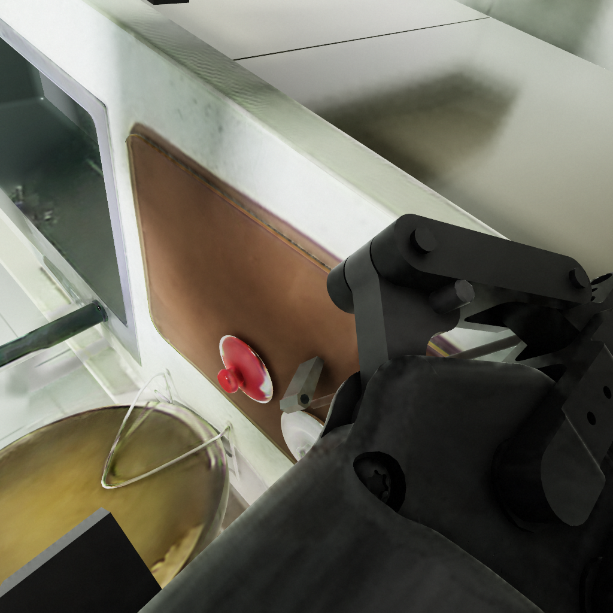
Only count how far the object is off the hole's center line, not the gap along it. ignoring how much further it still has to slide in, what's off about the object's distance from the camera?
it's too close
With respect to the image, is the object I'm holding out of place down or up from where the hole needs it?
down
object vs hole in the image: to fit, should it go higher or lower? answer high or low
high
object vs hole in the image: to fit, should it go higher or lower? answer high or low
high
